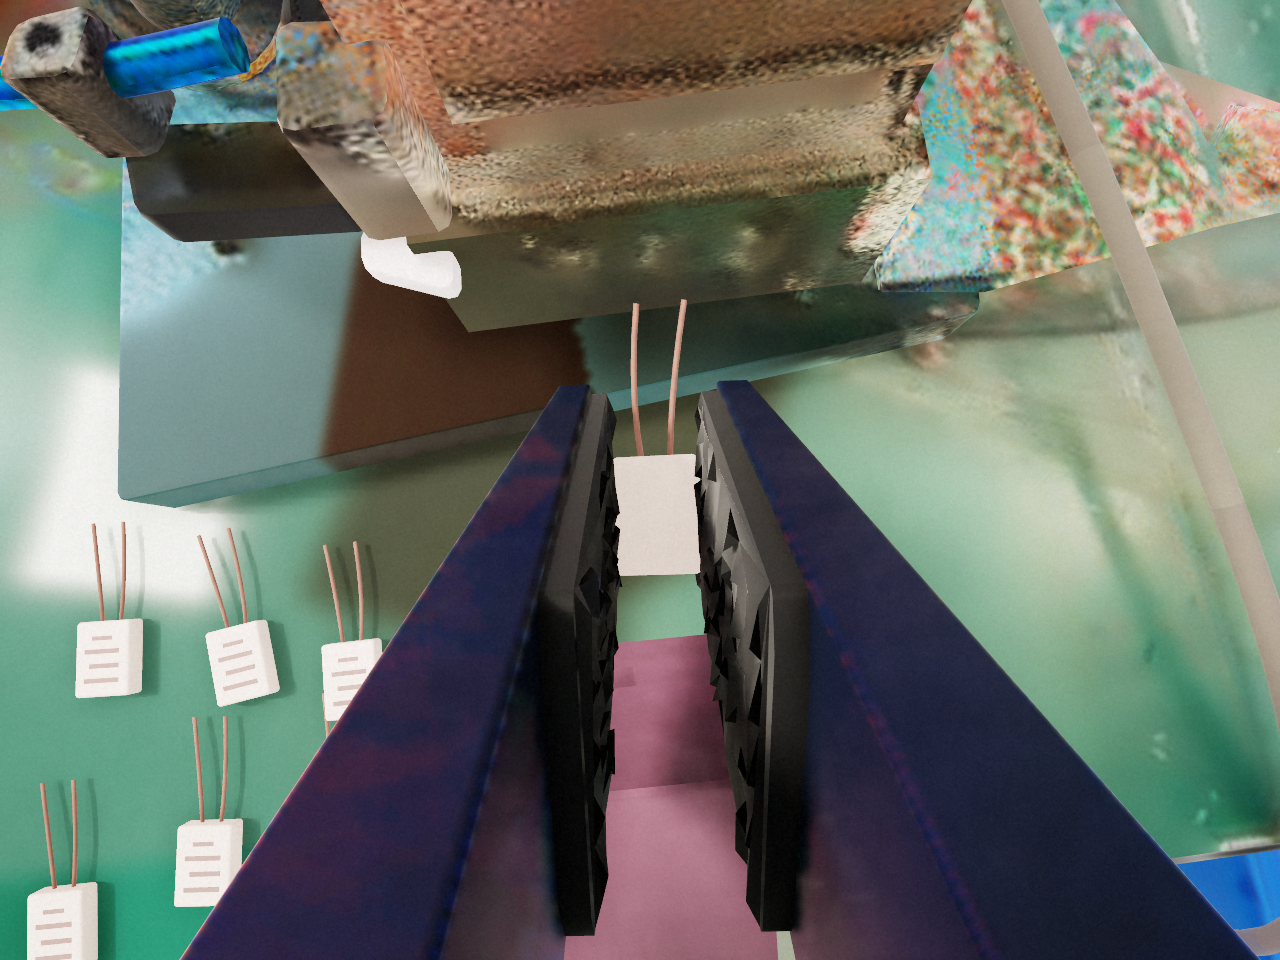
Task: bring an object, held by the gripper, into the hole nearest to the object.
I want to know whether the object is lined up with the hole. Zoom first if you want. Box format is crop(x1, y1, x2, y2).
crop(290, 200, 910, 820)
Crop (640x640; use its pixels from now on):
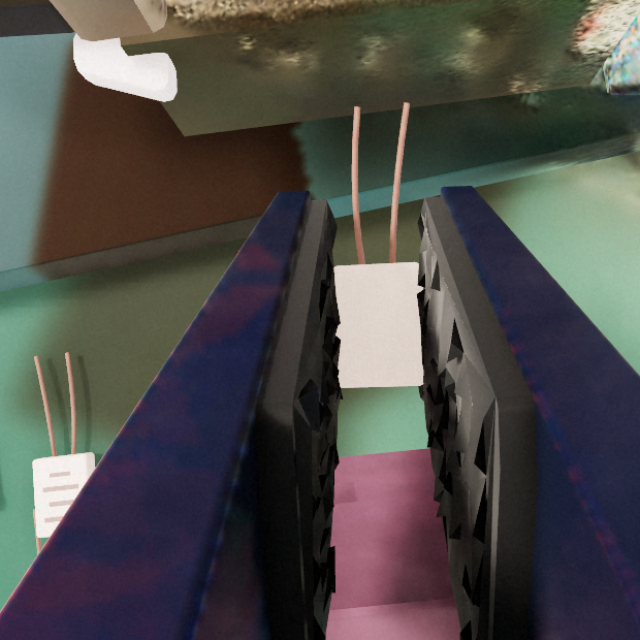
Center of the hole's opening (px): [314, 495]
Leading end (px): [381, 386]
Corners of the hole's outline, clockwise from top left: [271, 489], [358, 480], [359, 501], [268, 510]
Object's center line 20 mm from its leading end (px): [376, 221]
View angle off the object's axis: 88°
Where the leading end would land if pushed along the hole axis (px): [392, 498]
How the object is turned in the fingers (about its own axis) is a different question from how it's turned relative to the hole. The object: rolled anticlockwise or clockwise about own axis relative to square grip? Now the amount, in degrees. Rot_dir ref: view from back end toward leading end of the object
8° clockwise
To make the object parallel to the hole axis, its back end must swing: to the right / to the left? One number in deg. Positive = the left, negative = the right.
4
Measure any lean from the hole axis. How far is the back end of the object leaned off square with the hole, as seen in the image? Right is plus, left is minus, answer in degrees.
4°
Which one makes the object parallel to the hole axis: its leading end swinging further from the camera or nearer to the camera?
Further
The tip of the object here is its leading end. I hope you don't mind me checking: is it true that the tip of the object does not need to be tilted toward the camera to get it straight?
Yes
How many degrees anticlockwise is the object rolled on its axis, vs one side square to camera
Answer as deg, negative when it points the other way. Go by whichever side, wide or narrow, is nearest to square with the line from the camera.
-7
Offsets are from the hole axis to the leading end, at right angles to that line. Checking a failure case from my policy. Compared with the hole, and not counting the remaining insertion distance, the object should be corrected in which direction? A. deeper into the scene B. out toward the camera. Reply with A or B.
A
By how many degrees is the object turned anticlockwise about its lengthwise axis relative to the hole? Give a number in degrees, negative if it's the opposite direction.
-9
